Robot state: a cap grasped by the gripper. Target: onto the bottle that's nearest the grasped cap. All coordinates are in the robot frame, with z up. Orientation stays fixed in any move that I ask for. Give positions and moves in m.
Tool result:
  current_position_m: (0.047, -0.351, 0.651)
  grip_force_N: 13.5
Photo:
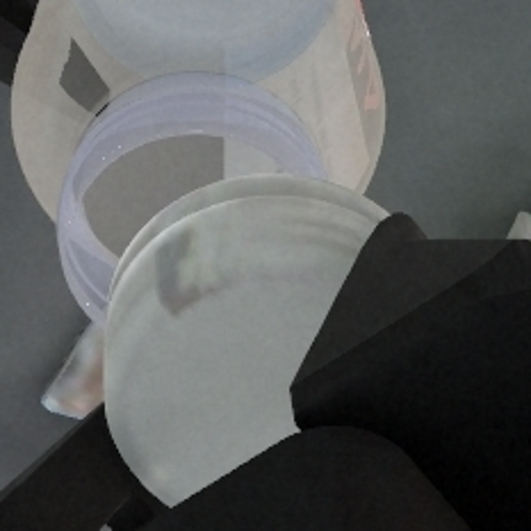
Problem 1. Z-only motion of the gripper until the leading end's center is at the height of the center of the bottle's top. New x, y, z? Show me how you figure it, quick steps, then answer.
Now at (0.047, -0.351, 0.651)
Move by (0.000, 0.000, -0.004)
x: 0.047 + 0.000 = 0.047
y: -0.351 + 0.000 = -0.351
z: 0.651 - 0.004 = 0.647
Final answer: (0.047, -0.351, 0.647)
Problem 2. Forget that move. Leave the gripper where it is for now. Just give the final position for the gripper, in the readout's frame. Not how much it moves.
(0.047, -0.351, 0.651)
